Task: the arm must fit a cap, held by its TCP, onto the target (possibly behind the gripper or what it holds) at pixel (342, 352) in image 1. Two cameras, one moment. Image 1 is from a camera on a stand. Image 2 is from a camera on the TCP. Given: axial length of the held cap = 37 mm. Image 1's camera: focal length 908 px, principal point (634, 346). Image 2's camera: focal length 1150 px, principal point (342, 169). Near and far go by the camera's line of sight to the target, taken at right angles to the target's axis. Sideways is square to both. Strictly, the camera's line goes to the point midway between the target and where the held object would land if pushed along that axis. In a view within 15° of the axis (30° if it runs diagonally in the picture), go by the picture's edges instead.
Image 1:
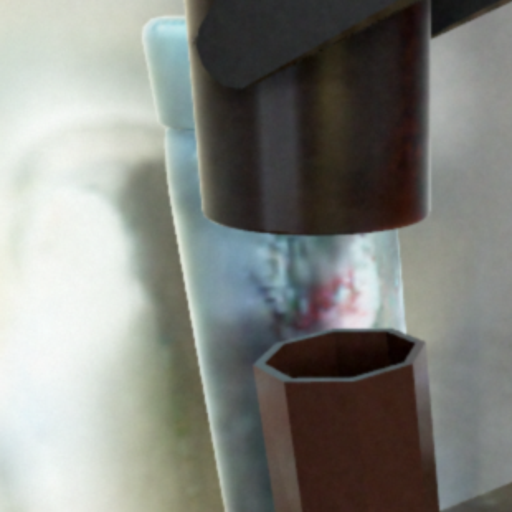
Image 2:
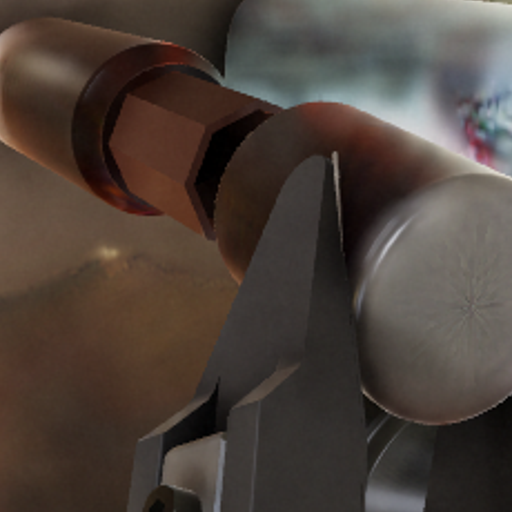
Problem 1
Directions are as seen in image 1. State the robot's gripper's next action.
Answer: Tilt the cap's tail end 3.3° to the left, pivoting on its leading end. Shift the cap 2 mm further from the camera. Then slide it straight on.
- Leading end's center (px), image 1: (321, 211)
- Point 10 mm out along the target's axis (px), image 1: (334, 286)
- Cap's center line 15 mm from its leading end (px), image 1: (314, 97)
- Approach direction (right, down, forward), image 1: [0.00, 0.94, 0.34]
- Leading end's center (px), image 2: (312, 205)
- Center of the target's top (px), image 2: (259, 177)
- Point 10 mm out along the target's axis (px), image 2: (289, 191)
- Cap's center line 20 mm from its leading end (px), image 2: (387, 252)
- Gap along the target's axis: 21 mm
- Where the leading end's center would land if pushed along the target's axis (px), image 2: (244, 173)
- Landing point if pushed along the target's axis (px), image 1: (338, 358)
